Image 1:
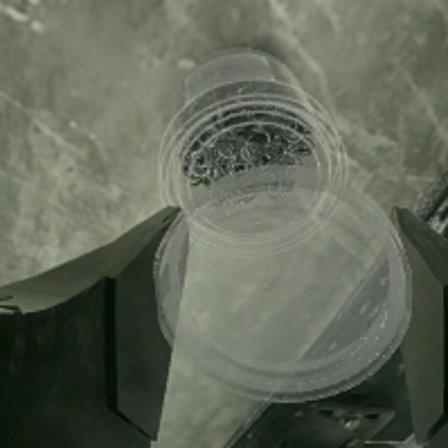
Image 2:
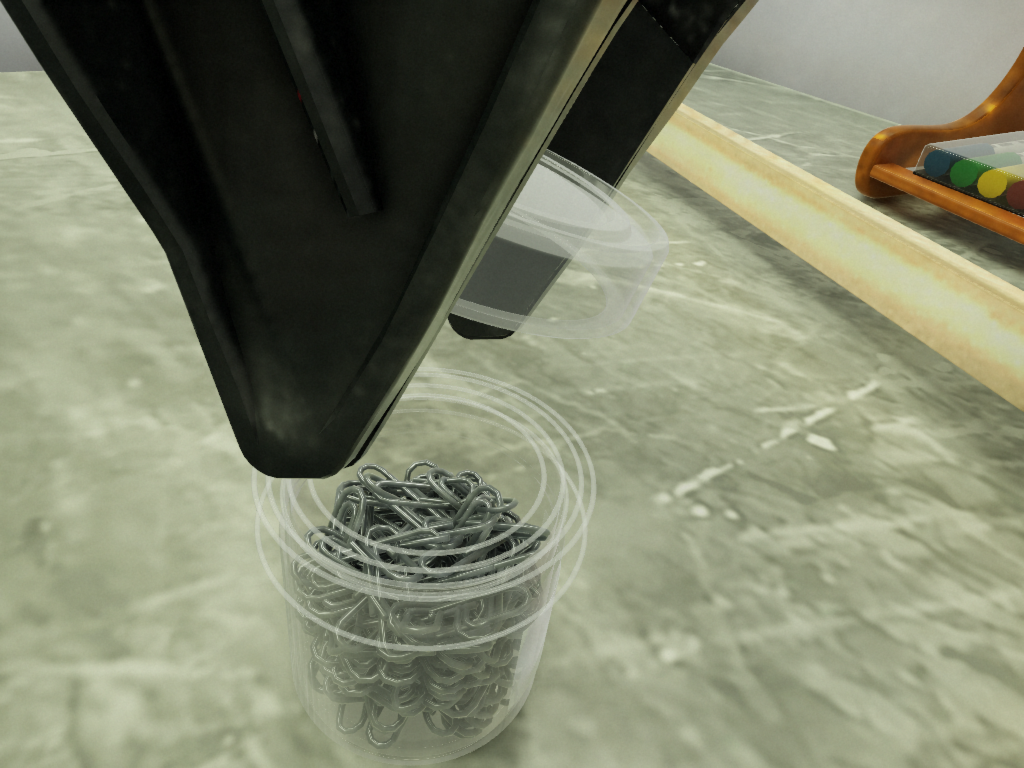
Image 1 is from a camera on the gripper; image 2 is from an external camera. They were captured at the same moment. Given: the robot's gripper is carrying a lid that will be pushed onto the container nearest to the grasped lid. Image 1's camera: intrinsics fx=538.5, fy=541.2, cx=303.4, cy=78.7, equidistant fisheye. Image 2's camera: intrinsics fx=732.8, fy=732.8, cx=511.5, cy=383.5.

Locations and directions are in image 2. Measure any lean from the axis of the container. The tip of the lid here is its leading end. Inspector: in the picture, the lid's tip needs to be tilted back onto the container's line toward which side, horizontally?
Right

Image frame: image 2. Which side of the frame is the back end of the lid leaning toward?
Right

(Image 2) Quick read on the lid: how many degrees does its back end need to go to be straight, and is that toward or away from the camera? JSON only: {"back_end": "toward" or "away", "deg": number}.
{"back_end": "toward", "deg": 6.7}

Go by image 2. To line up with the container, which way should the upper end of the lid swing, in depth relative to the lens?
Toward the lens

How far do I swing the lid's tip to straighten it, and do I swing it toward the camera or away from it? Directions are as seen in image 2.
6.7°, away from the camera
